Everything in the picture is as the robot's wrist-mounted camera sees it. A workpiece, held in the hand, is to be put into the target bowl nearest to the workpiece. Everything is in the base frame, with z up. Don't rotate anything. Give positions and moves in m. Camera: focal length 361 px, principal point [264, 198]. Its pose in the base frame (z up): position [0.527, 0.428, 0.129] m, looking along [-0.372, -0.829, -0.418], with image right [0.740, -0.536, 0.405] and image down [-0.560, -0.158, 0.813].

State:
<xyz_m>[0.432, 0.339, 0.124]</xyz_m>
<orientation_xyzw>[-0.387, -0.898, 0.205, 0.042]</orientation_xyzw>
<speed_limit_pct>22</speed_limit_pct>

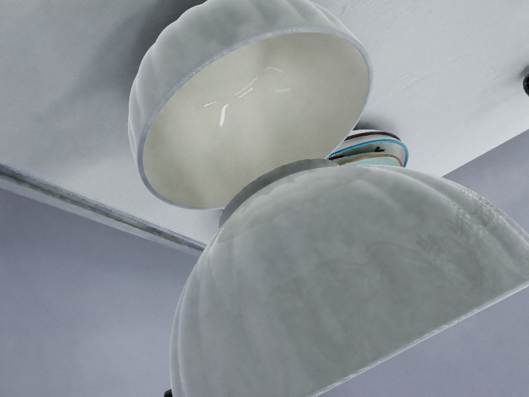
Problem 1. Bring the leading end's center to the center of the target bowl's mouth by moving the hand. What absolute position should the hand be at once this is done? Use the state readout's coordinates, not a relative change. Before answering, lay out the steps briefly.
Now at [0.432, 0.339, 0.124]
Move by [0.001, -0.015, -0.040]
x: 0.432 + 0.001 = 0.433
y: 0.339 - 0.015 = 0.324
z: 0.124 - 0.040 = 0.084
Answer: [0.433, 0.324, 0.084]
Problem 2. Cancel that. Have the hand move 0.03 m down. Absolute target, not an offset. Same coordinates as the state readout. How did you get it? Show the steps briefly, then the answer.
Now at [0.432, 0.339, 0.124]
Move by [0.000, 0.000, -0.030]
x: 0.432 + 0.000 = 0.432
y: 0.339 + 0.000 = 0.339
z: 0.124 - 0.030 = 0.094
Answer: [0.432, 0.339, 0.094]
